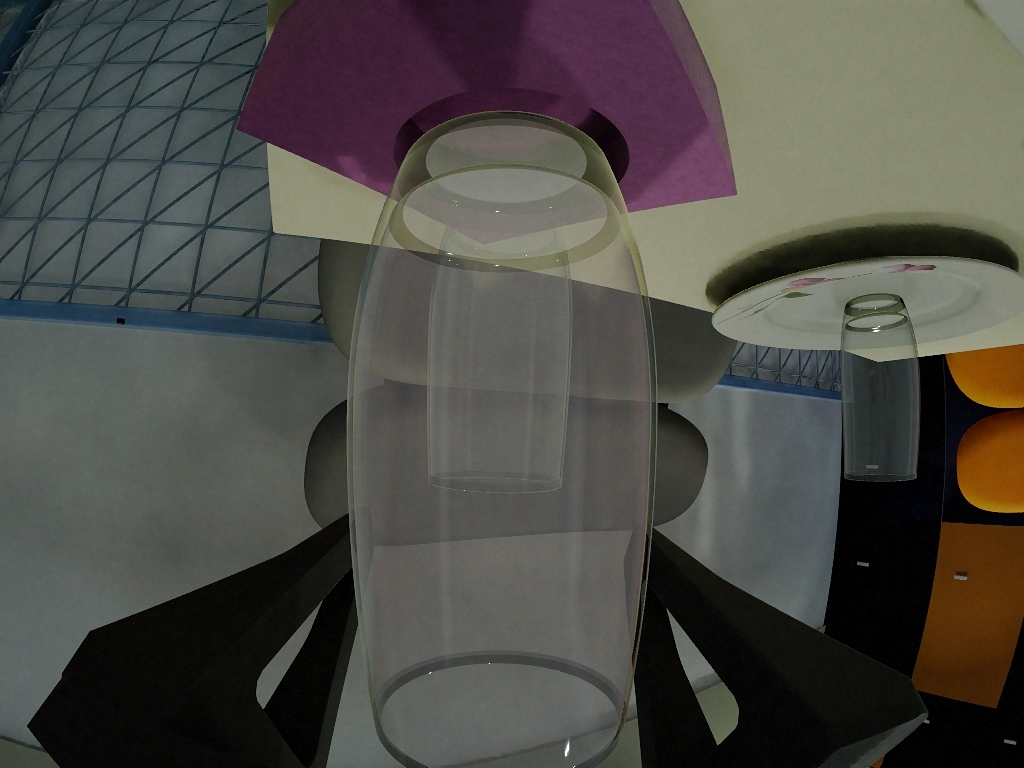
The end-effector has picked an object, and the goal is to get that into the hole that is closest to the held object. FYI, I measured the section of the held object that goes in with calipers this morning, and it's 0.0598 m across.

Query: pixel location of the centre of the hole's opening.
[510, 163]
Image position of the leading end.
[506, 166]
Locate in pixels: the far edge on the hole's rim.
[508, 213]
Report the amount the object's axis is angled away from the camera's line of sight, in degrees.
58°
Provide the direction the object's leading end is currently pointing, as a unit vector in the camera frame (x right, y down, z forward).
[0.01, -0.99, 0.10]
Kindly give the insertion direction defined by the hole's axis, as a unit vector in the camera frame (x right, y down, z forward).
[0.03, -0.99, 0.10]
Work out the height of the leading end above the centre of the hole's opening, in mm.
3.3 mm
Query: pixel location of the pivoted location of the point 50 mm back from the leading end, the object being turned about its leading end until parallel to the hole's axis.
[497, 362]
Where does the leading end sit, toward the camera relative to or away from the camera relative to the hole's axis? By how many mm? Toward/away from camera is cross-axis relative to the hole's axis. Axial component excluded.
Toward, 3.8 mm
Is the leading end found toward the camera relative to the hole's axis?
Yes
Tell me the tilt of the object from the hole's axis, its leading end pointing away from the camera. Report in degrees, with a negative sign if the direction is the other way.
0
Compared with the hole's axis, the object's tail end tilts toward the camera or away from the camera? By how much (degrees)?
0°
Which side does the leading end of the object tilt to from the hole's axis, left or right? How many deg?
Left, 1°
